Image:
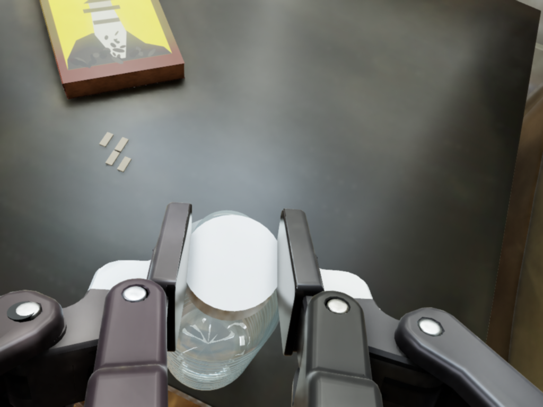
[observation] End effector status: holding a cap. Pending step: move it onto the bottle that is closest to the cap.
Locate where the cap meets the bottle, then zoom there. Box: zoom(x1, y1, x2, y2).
zoom(120, 107, 420, 407)
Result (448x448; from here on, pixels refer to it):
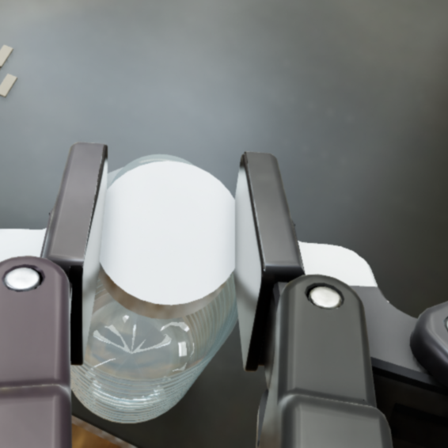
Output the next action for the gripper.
Move the cap 2.7 mm to the left and 13.3 mm further from the camera. Then slide it straight on.
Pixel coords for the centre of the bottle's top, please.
(161, 202)
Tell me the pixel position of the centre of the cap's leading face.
(164, 248)
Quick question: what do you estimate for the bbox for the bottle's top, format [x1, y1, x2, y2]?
[106, 153, 215, 255]
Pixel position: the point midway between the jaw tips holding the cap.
(171, 190)
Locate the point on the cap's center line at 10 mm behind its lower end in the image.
(168, 232)
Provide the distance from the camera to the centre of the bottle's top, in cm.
16.0 cm
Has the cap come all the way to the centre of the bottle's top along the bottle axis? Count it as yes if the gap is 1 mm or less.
No
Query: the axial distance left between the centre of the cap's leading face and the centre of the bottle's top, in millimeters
7.8 mm
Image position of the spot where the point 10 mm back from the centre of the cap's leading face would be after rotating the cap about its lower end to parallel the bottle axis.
(168, 232)
